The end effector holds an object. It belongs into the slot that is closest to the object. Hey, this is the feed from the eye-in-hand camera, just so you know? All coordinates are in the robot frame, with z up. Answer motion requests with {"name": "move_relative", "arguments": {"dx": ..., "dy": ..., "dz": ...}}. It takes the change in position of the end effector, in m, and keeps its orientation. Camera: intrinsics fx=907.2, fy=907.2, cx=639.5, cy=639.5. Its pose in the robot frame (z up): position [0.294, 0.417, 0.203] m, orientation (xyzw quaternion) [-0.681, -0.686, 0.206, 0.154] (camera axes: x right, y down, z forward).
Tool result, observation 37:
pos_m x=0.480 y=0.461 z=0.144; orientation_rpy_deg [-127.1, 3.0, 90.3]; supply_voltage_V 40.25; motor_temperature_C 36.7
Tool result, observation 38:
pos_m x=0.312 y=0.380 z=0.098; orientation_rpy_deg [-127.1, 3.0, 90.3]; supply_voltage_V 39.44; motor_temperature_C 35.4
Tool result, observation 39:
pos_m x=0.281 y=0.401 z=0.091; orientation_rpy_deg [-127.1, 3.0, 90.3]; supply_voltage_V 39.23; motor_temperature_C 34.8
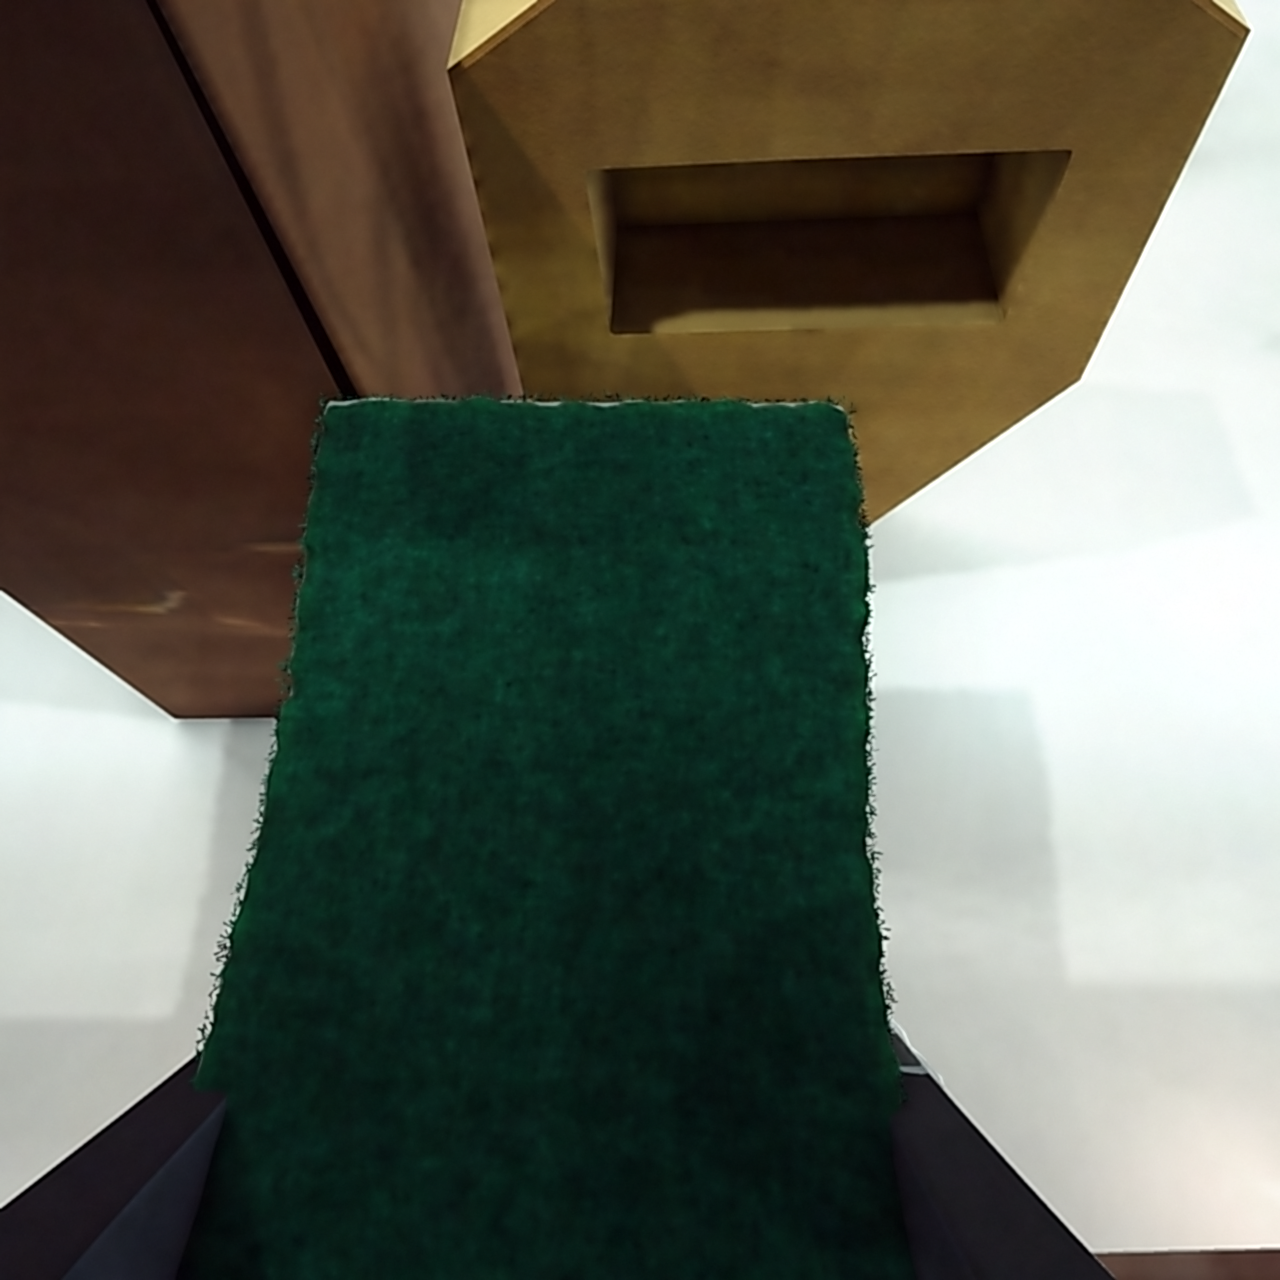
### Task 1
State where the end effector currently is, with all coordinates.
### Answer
x=0.281 y=0.401 z=0.091
